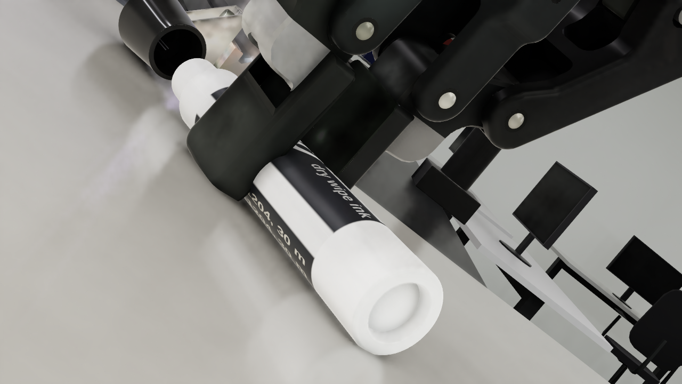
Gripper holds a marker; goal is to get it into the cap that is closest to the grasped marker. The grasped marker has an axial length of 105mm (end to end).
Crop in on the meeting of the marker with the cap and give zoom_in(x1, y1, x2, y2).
zoom_in(130, 20, 260, 150)
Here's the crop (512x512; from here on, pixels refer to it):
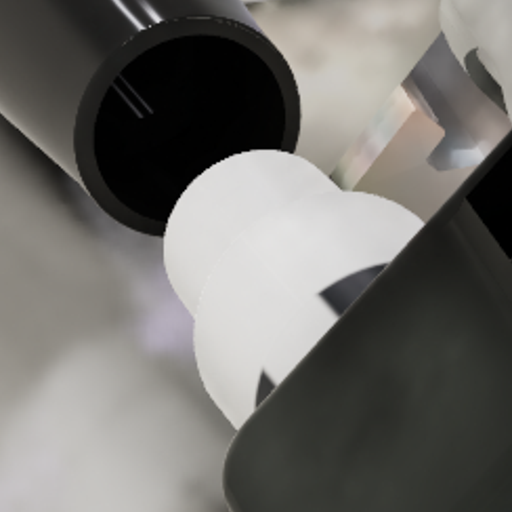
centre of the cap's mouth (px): (190, 129)
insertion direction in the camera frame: [-0.44, -0.47, 0.76]

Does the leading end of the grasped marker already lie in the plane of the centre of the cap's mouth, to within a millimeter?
no
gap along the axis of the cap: 14.5 mm
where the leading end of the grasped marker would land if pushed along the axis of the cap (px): (179, 151)
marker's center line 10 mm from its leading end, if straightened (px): (309, 303)

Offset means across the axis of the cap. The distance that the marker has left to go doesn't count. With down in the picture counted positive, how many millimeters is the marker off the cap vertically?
1.4 mm

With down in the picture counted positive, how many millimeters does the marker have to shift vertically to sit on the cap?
-1.4 mm

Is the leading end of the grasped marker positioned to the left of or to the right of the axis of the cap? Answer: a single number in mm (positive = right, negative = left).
-0.8

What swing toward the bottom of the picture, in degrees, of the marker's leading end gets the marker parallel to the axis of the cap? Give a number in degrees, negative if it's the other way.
-0.1
